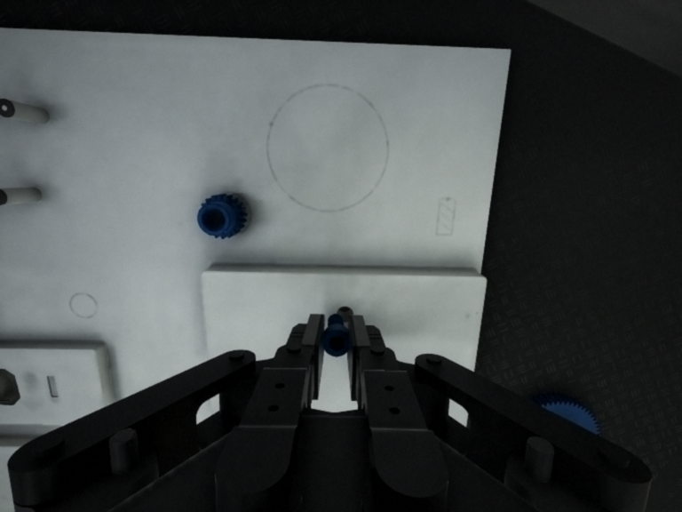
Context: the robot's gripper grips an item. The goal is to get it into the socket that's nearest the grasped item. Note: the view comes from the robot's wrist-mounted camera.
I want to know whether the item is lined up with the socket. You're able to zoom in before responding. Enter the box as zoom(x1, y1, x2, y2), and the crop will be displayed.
zoom(290, 290, 390, 390)
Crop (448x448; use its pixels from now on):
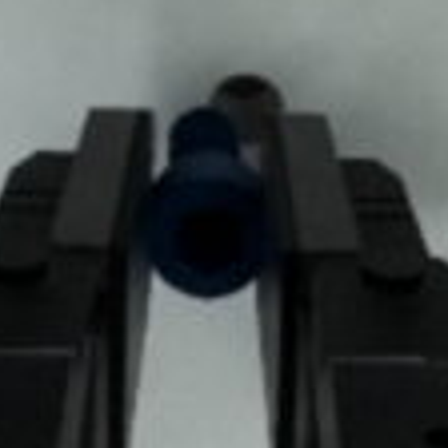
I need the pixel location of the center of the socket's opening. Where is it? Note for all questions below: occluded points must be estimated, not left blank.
(245, 110)
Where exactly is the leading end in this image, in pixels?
(203, 138)
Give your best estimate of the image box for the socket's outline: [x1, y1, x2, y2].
[208, 75, 283, 144]
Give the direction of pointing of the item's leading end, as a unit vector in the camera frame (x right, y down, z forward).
[-0.04, -0.15, 0.99]
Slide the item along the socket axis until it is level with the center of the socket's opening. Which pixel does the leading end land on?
(203, 130)
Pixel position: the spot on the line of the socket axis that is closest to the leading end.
(246, 118)
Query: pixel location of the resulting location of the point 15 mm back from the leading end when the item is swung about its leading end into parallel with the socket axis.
(204, 198)
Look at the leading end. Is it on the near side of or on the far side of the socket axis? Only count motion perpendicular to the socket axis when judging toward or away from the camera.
Far side
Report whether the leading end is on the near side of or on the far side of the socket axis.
Far side
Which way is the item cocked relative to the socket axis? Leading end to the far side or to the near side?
Far side
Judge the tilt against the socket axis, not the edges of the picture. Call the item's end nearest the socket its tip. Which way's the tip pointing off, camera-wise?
Away from the camera.
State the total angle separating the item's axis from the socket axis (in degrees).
5.2°
